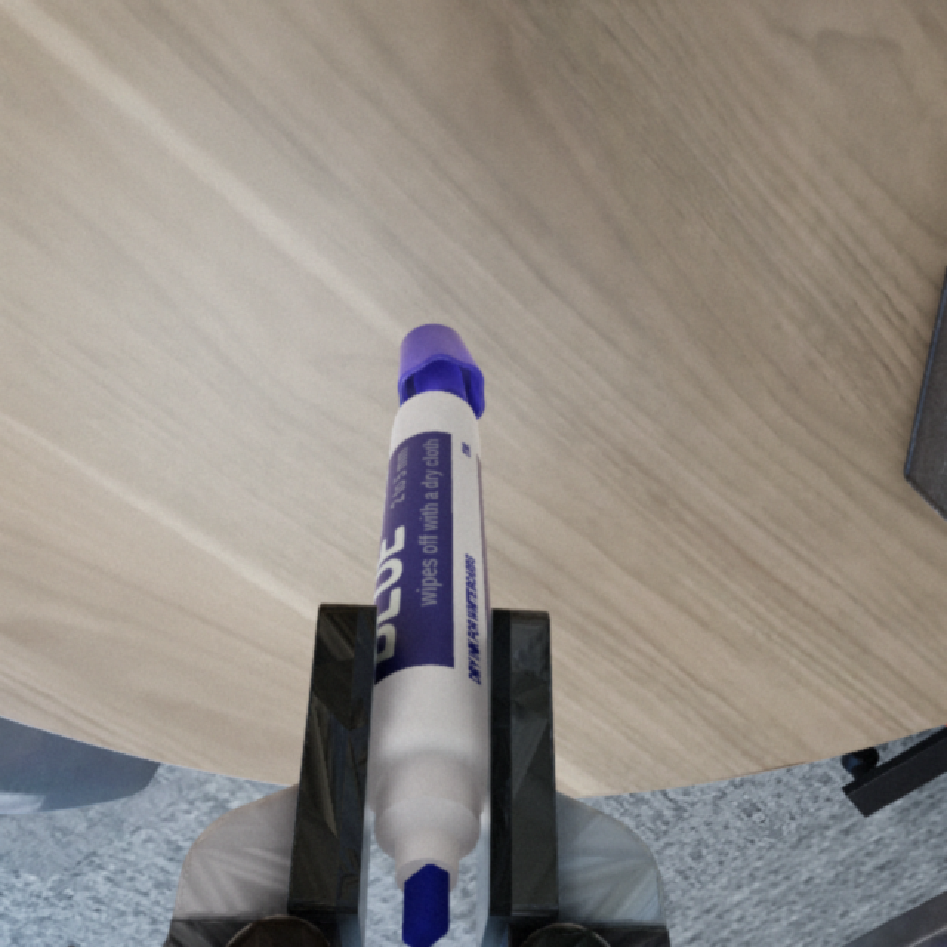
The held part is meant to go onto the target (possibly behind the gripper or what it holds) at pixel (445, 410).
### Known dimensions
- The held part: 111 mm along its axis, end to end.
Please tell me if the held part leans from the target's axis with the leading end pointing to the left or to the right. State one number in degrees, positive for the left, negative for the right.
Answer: -6

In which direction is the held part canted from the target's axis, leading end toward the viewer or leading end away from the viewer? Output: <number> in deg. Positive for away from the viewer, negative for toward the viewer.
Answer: 2

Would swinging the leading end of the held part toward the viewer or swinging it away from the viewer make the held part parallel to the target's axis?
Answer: Toward

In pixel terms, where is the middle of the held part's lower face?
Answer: (435,428)

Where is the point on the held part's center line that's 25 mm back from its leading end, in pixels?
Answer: (434,493)

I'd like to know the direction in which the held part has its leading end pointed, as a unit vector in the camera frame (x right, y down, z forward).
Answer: [-0.02, -0.51, 0.86]

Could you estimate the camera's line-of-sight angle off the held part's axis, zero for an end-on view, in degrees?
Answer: 28

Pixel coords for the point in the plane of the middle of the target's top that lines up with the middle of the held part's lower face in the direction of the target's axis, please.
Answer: (432,411)

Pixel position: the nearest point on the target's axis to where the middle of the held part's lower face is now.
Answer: (448,426)
